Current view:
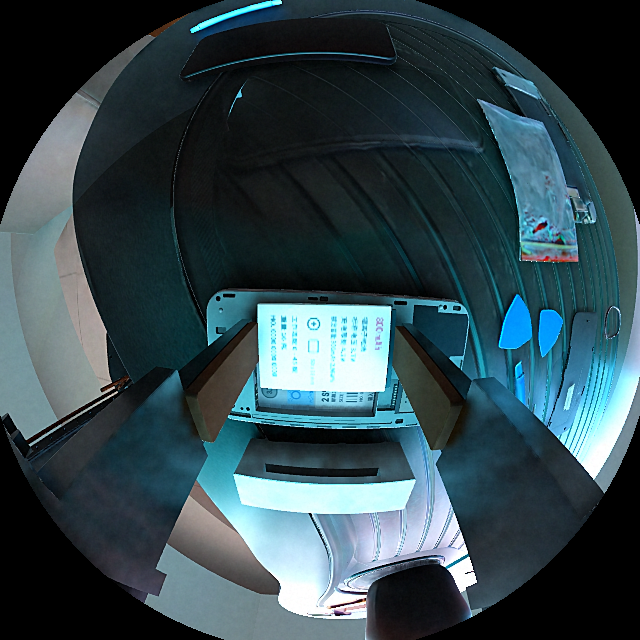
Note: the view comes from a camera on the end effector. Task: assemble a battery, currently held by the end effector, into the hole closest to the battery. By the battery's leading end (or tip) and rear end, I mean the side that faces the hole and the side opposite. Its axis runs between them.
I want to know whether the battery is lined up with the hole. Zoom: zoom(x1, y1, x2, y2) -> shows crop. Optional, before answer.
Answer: zoom(180, 200, 490, 510)
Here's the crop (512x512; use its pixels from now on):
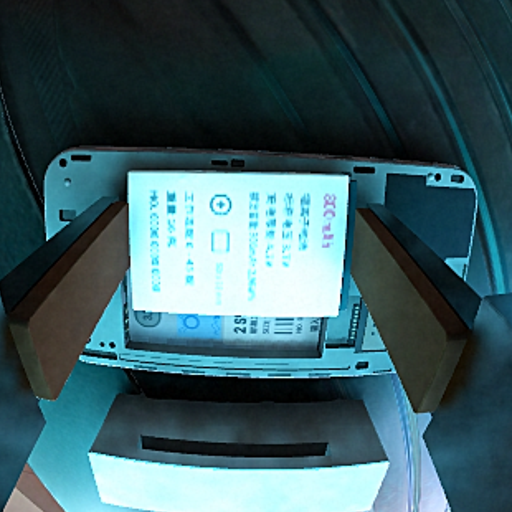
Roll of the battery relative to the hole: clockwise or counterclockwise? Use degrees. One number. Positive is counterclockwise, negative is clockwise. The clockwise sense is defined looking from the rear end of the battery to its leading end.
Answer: -1
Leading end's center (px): (238, 312)
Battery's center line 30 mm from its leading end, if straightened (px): (243, 186)
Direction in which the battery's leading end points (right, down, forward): [-0.02, 0.99, 0.13]
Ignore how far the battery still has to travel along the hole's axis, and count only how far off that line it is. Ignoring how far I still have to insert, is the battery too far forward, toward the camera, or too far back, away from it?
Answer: It's too far back.
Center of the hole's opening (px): (234, 449)
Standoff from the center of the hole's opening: 39.2 mm
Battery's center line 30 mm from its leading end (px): (241, 186)
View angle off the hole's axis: 44°
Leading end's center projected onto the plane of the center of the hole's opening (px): (233, 431)
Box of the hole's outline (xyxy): [136, 435, 331, 455]
